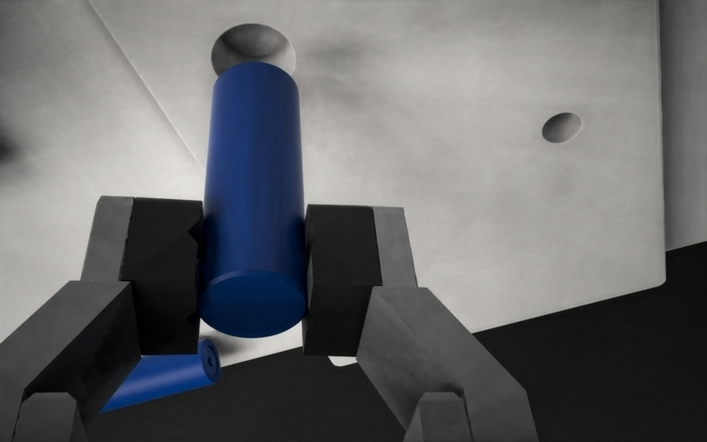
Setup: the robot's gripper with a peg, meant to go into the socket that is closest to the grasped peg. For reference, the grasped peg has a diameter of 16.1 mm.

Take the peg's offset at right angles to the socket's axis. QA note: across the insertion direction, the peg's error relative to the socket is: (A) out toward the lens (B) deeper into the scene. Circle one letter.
A
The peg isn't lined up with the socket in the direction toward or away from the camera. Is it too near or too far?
Too near
